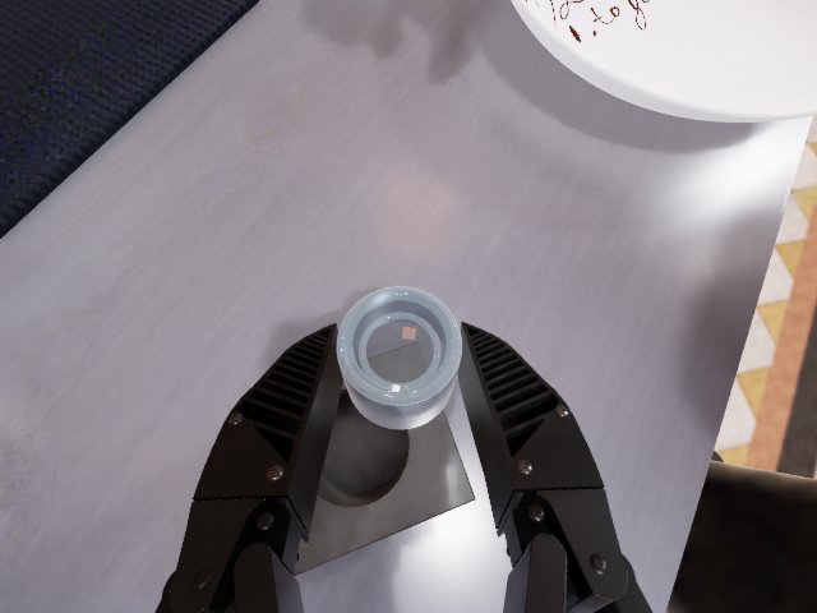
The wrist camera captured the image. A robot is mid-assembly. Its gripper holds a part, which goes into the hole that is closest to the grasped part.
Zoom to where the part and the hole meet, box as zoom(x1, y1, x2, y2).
zoom(210, 193, 630, 613)
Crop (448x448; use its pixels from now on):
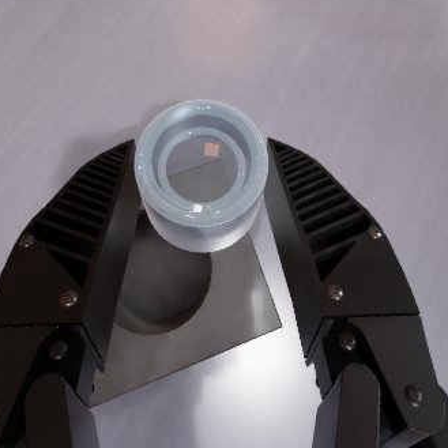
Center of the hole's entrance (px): (153, 268)
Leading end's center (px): (202, 191)
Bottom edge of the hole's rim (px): (150, 335)
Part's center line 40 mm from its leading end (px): (201, 159)
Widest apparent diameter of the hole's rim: 128 px
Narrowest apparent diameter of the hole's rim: 117 px
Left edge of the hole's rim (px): (93, 269)
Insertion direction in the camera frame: [-0.04, 0.28, 0.96]
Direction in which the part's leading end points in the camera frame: [-0.02, 0.44, 0.90]

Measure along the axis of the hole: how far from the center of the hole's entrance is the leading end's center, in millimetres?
Can't tell exactly when looking along the axis: probably 0 to 16 mm. A look from the side would settle it.
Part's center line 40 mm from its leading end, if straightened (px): (205, 180)
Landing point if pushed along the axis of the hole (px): (202, 193)

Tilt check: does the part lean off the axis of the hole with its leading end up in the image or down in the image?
Down

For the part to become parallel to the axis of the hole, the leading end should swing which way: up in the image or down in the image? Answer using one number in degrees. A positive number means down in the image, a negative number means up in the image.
-10

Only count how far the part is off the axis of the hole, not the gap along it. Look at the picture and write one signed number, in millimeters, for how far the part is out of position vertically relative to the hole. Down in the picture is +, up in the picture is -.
-32 mm

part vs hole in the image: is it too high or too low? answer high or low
high

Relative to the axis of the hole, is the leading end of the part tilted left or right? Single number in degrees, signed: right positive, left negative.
2
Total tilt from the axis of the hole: 10°
